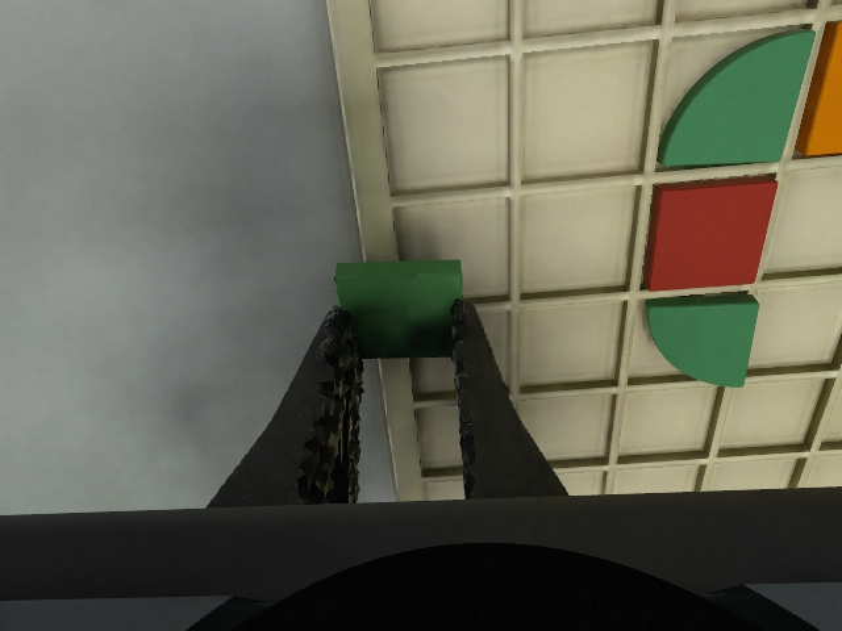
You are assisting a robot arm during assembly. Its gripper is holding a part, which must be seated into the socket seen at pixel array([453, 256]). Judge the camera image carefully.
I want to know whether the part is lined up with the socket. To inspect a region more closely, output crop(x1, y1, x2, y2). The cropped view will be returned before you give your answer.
crop(230, 110, 580, 460)
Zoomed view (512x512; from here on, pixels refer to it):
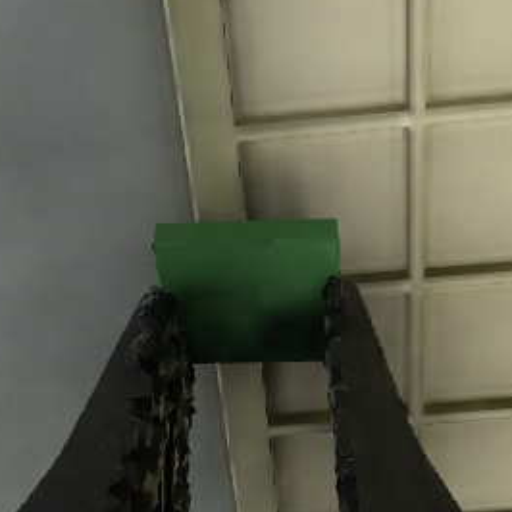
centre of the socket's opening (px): (326, 213)
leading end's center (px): (252, 284)
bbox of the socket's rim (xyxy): [234, 125, 411, 292]
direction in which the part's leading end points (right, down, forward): [0.01, -0.72, 0.70]
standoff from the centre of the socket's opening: 15.5 mm
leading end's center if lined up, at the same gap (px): (331, 256)
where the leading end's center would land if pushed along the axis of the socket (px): (255, 239)

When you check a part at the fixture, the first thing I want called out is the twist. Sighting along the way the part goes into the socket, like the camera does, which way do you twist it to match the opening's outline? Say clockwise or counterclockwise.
counterclockwise

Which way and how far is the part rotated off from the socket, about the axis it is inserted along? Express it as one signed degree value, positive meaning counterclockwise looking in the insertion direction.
-2°

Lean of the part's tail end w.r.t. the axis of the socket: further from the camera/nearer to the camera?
further

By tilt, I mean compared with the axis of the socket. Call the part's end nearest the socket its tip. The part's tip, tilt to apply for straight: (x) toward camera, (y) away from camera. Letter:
y

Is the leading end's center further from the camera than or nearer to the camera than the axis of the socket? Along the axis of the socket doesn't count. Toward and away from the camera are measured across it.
further

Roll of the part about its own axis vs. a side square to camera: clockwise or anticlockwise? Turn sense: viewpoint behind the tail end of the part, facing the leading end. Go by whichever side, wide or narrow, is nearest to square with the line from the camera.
anticlockwise
